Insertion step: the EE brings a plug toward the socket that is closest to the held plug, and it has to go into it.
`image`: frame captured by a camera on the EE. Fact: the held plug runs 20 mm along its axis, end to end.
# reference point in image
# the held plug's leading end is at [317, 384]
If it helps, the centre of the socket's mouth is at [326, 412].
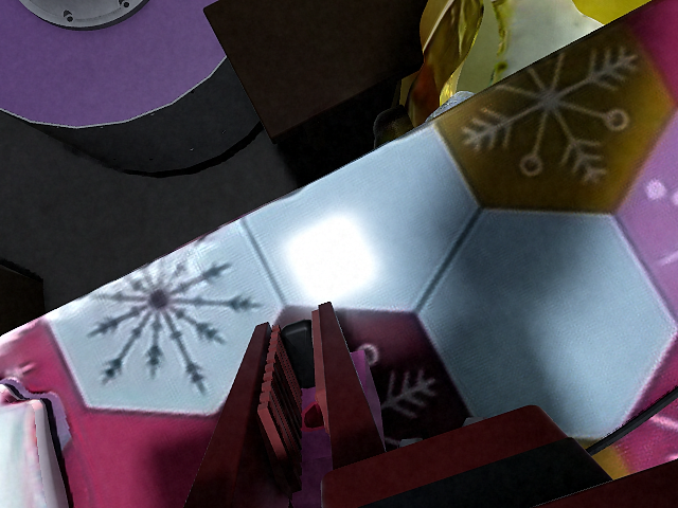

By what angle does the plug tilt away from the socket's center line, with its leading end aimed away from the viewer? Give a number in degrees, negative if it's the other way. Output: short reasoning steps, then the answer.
If it were straight, the plug would be seen about 55° from end-on
It's seen about 64° from end-on
Its tail end leans 64 - 55 = 9° away from the viewer, so its leading end points toward the viewer
Answer: -9
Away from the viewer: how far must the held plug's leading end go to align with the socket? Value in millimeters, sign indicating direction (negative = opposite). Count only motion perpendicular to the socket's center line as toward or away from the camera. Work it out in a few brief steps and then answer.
Leading end at [317, 384], socket at [326, 412]
Gap along the axis ≈ 13.9 mm
Pushed straight in, it lands at [330, 421]
Its miss has a component of 9.3 px toward the viewer
Scale that way ≈ 2.2 px/mm
Offset = 9.3 / 2.2 = 4.2 mm
Answer: 4.2
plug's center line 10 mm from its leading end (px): [306, 353]
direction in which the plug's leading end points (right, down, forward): [0.31, 0.93, 0.20]
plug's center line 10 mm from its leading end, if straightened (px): [307, 355]
